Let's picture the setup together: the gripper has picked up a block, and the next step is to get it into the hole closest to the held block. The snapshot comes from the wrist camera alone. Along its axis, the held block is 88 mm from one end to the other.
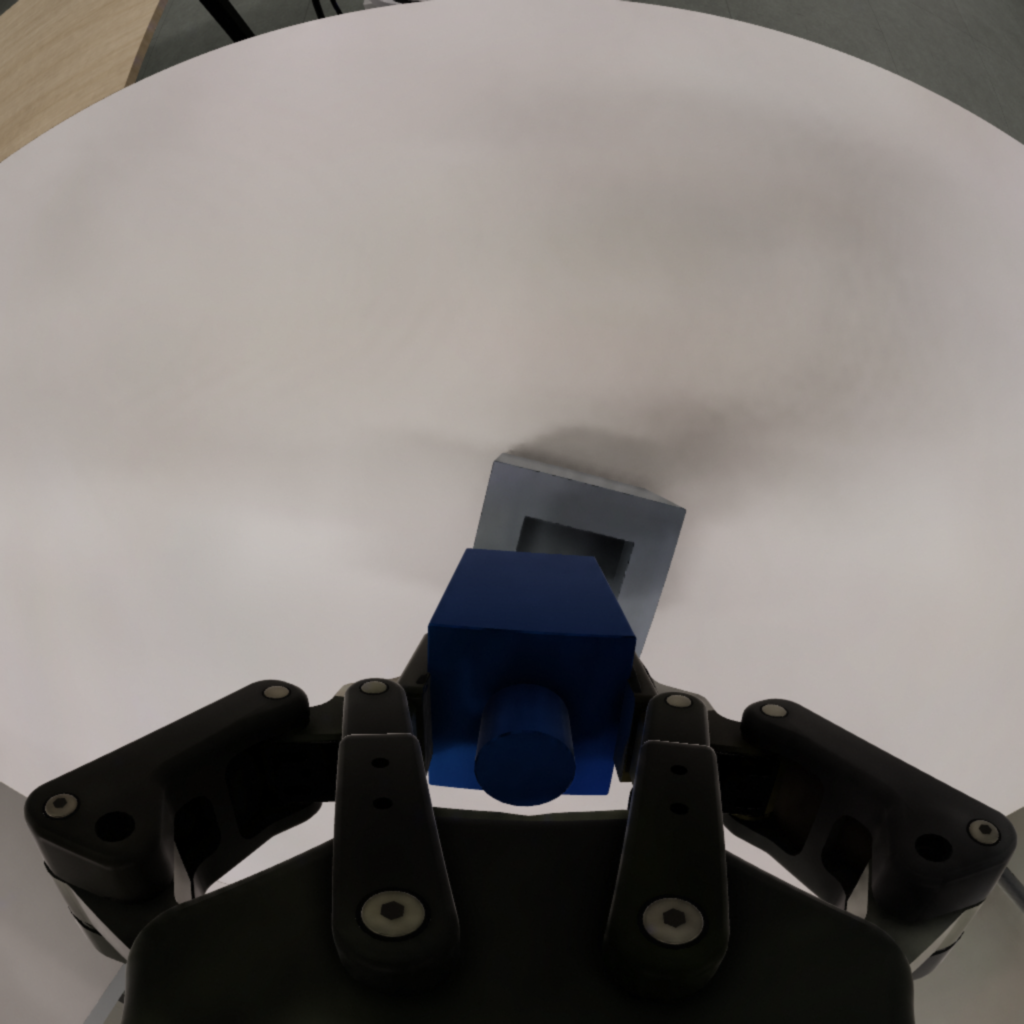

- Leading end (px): (526, 613)
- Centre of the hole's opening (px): (565, 582)
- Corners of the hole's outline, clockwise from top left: (524, 515), (634, 542), (603, 644), (497, 621)
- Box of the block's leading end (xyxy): [461, 547, 595, 672]
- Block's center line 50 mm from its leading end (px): (525, 680)
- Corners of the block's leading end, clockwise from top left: (465, 547), (595, 556), (582, 672), (461, 664)
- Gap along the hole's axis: 0.052 m
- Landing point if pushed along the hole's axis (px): (526, 572)
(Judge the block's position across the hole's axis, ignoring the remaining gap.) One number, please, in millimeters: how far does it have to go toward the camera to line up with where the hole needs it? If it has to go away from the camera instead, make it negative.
-7 mm
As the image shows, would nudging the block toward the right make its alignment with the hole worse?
No
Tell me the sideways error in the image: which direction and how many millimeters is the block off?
Left, 17 mm
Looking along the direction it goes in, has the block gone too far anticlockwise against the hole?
Yes
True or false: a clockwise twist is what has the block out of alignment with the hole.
False
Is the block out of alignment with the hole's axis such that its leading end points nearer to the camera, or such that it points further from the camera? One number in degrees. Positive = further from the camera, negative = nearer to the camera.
-0.1
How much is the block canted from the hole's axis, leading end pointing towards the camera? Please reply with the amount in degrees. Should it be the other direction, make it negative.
0.1
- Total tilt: 0.1 deg
